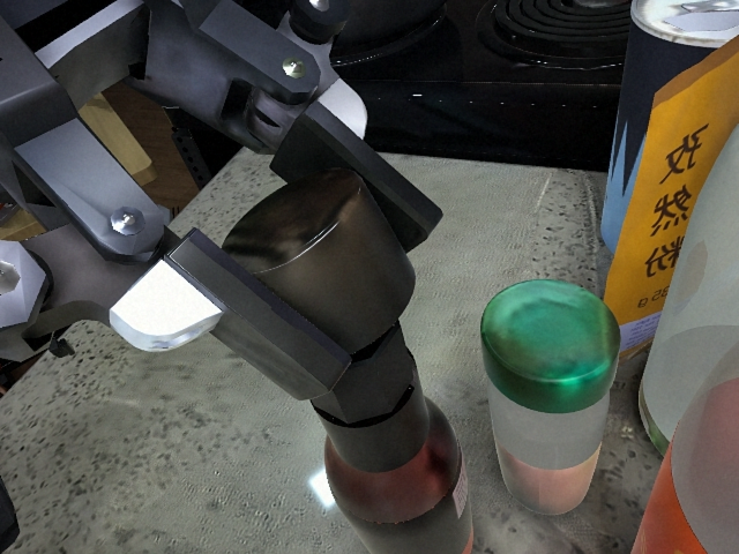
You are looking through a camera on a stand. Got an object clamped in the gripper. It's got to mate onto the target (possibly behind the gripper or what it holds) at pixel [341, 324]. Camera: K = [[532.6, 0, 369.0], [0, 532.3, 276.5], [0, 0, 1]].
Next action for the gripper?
Swing the object's tail end 13° right and 13° towards the camera, pivoting on its lower end. Move the object 3 mm left and 2 mm away from the camera. Then slide it straight on.
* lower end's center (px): [347, 303]
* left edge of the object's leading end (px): [281, 342]
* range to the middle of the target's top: 12.8 cm
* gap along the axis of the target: 9 mm
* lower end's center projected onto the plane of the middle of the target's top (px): [355, 326]
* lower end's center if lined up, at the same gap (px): [332, 300]
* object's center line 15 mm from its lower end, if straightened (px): [330, 255]
